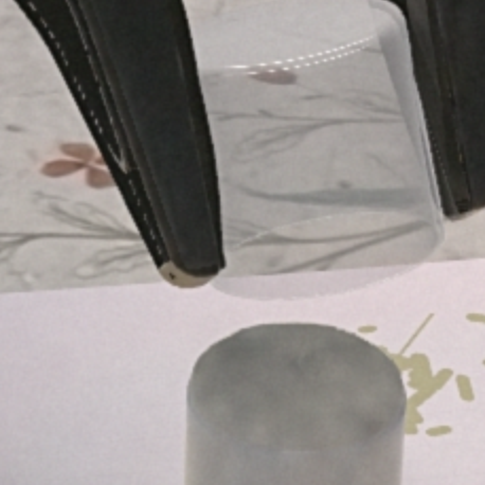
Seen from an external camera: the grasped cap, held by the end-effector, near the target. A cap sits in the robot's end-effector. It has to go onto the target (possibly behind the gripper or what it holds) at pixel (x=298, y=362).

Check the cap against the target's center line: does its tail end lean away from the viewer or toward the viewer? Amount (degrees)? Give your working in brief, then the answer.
If it were straight, the cap would be seen about 58° from end-on
It's seen about 71° from end-on
Its tail end leans 71 - 58 = 13° away from the viewer, so its lower end points toward the viewer
So: Away, 13°
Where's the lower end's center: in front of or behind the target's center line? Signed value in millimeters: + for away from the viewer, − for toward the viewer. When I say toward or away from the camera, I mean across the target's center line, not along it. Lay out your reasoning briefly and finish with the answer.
Lower end at [326, 255], target at [298, 362]
Gap along the axis ≈ 7.9 mm
Pushed straight on, it lands at [323, 317]
Its miss has a component of 46.2 px away from the viewer
Scale that way ≈ 5.1 px/mm
Offset = 46.2 / 5.1 = 9.1 mm
So: 9.1
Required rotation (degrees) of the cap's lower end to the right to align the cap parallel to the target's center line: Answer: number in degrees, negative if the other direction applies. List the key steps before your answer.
Lower end at [326, 255]
20 mm back along its center line: [293, 77]
If it were straight, that would be at [334, 92]
The difference has a component of 41.8 px to the left
At about 9.59 px/mm, that's 41.8 / 9.59 = 4.4 mm
Its tail end leans asin(4.4 / 20) = 13° that way, so its lower end points to the right
So: -13
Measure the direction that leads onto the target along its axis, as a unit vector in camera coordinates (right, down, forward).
[-0.08, 0.81, 0.58]
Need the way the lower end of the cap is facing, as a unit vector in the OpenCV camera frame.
[0.15, 0.91, 0.40]
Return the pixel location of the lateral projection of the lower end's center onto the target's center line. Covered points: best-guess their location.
[301, 300]
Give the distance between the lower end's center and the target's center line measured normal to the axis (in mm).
9.4 mm
